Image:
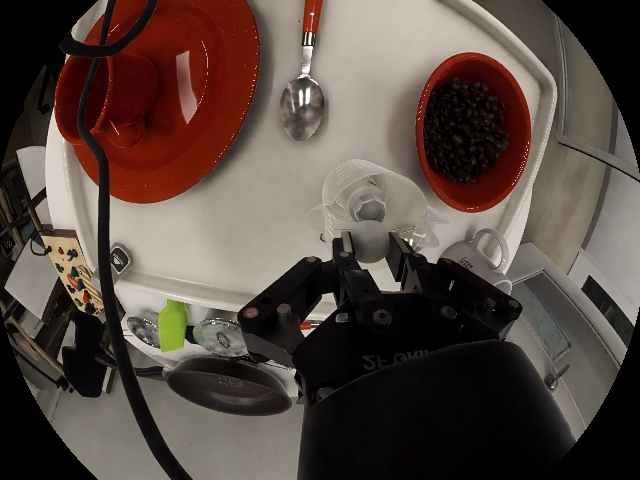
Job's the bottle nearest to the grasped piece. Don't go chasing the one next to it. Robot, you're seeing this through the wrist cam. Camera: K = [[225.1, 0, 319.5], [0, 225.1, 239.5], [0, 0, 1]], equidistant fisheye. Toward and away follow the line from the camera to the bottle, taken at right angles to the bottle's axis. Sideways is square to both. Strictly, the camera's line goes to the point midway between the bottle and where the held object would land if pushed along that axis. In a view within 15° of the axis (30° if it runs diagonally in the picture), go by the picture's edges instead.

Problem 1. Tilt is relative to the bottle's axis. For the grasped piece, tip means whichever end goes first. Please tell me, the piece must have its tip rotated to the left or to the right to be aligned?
To the left.
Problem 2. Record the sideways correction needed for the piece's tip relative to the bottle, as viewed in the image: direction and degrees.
Left, 11°
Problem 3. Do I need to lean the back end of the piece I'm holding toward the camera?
Yes.
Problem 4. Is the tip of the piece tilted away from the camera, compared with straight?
No
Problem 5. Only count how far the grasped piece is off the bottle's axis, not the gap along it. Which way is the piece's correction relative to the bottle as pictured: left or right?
Right
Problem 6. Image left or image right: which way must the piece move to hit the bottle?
Image right
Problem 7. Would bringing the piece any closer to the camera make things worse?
No
